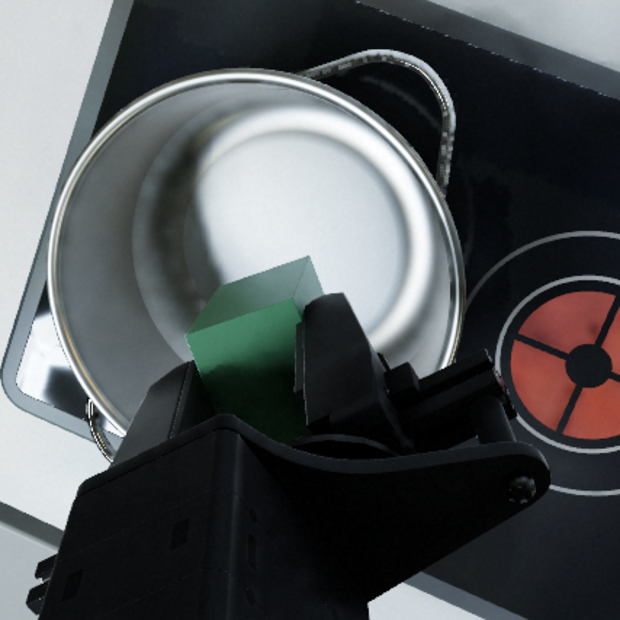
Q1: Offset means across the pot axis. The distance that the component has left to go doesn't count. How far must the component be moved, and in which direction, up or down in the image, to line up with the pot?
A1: 10.9 mm up
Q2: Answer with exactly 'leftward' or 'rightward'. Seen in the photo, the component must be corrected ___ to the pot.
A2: leftward
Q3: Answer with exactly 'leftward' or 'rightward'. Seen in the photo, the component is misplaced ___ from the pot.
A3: rightward
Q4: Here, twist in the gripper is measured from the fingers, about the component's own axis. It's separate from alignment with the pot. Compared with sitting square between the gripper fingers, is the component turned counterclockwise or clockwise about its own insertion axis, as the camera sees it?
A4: Clockwise
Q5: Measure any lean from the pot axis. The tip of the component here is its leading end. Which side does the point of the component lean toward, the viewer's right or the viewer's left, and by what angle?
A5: The viewer's left, 7.5°
